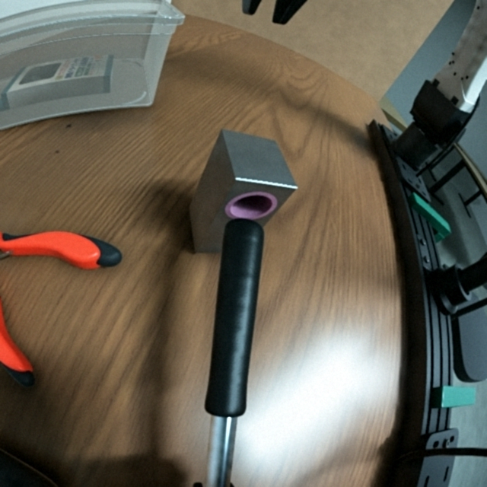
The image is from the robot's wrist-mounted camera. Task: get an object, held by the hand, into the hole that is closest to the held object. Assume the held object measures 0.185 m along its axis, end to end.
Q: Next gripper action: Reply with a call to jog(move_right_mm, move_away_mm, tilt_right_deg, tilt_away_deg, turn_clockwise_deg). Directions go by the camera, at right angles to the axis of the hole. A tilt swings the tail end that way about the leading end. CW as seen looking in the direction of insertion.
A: jog(5.2, -0.7, 18, 3, 0)
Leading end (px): (245, 224)
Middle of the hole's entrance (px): (251, 207)
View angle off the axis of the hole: 56.8 degrees
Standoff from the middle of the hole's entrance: 7.7 mm
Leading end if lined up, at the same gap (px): (255, 220)
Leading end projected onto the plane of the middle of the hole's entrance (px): (241, 210)
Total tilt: 18.5 degrees
